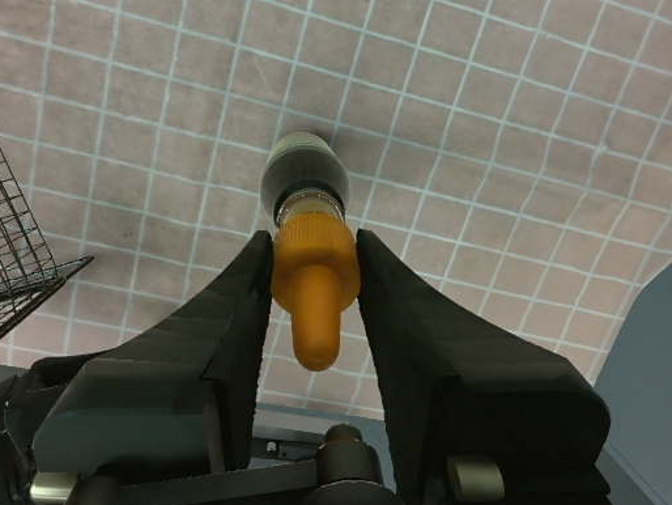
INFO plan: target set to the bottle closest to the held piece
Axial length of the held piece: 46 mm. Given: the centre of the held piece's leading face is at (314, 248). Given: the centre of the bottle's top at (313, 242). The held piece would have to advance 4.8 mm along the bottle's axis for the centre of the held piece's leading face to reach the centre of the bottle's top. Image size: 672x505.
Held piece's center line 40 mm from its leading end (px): (317, 343)
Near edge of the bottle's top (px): (308, 211)
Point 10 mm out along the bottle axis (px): (315, 254)
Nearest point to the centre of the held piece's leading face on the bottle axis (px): (314, 247)
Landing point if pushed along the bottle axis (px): (313, 242)
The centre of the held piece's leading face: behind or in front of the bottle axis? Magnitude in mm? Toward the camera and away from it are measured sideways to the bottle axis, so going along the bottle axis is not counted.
0 mm
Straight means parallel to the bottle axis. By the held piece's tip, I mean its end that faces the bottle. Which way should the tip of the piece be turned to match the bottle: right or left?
Left
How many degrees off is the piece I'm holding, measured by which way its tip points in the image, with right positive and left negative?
4.0°
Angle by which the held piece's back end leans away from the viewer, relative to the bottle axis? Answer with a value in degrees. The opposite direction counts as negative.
8.2
